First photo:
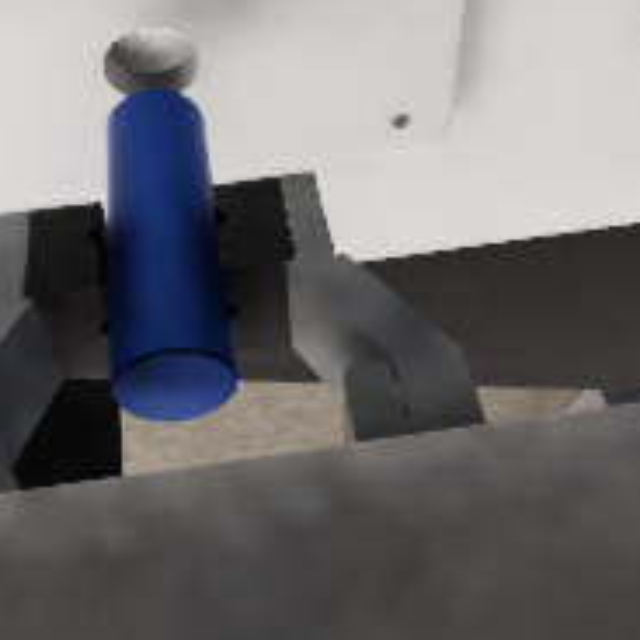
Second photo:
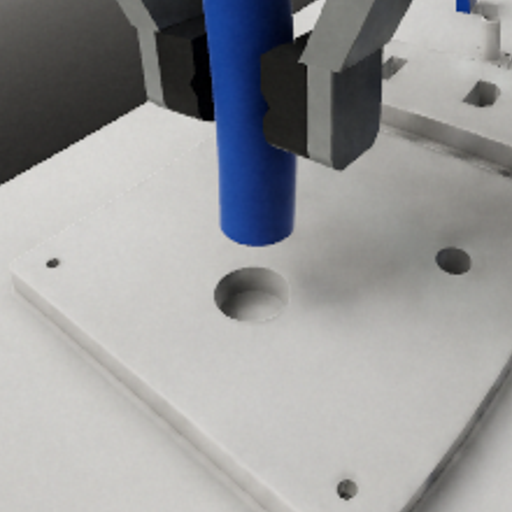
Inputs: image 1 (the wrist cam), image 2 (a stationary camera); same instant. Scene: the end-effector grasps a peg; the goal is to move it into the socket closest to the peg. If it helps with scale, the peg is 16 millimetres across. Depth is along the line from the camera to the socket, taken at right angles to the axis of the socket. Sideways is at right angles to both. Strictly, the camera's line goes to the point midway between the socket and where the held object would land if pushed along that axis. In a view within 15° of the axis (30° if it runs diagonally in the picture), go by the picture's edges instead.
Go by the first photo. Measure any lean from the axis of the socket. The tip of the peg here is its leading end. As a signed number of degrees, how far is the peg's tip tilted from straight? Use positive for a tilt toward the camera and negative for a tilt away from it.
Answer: -4°

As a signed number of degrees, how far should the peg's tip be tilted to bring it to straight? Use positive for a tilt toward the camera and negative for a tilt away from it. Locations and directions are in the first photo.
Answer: +4°
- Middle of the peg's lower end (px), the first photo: (155, 125)
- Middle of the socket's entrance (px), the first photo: (152, 65)
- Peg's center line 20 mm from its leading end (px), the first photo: (162, 216)
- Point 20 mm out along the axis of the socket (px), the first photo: (160, 149)
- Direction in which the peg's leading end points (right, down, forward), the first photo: [-0.10, -0.65, 0.75]
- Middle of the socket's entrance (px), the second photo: (252, 292)
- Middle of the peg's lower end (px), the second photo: (257, 224)
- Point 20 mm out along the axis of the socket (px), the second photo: (251, 216)
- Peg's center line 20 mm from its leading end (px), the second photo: (256, 134)
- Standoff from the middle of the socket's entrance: 17 mm
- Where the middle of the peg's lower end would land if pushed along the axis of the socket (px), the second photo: (257, 286)
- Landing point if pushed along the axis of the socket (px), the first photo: (149, 56)
